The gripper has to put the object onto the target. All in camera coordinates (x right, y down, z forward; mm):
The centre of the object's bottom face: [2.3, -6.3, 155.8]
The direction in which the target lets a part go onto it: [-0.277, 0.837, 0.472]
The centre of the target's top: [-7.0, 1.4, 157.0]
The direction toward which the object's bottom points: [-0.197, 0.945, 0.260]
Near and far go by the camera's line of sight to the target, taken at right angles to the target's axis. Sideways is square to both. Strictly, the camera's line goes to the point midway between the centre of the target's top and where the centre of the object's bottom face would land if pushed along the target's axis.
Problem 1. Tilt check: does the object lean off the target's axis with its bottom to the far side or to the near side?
near side
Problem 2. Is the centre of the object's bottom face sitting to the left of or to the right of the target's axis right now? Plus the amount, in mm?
right, 6 mm
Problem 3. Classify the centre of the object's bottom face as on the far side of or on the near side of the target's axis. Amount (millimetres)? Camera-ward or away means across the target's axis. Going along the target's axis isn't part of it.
far side, 4 mm
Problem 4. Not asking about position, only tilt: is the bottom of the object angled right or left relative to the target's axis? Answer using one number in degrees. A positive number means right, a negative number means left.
6
